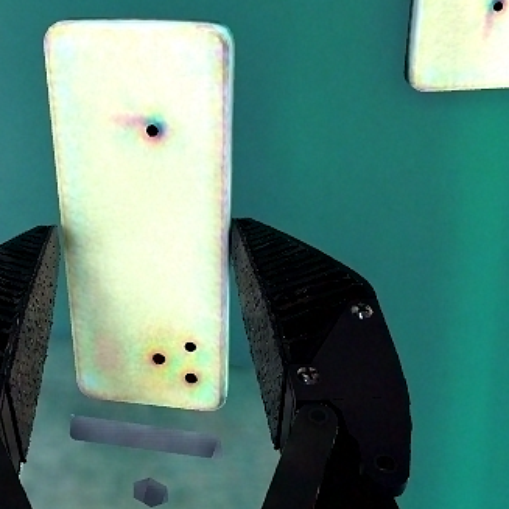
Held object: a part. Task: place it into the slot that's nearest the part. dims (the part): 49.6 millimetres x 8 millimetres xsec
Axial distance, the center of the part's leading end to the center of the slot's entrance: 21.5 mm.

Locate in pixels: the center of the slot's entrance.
(147, 437)
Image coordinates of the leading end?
(152, 399)
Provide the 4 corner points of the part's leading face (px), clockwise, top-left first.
(90, 384), (222, 398), (219, 414), (83, 399)
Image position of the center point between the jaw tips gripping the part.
(144, 225)
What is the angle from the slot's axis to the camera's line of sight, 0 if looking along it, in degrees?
51
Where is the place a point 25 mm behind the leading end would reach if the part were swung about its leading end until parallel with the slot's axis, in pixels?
(170, 336)
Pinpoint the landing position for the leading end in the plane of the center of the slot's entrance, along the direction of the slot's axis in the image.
(138, 449)
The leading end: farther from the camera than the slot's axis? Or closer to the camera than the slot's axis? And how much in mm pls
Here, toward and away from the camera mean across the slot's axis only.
8 mm closer
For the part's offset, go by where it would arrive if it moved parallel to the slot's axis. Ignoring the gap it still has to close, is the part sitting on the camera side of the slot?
Yes
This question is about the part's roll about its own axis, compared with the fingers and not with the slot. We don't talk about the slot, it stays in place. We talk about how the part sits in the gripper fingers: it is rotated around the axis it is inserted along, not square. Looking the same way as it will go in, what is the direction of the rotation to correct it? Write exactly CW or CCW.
CCW
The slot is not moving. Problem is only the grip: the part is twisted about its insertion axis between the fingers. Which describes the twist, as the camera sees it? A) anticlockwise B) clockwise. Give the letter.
B
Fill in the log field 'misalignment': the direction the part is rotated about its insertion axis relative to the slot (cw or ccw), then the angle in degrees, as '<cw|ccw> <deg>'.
cw 15
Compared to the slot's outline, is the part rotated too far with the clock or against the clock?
with
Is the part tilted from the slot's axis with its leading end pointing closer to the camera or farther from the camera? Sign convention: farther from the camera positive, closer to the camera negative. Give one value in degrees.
5
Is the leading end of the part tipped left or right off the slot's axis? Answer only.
Right
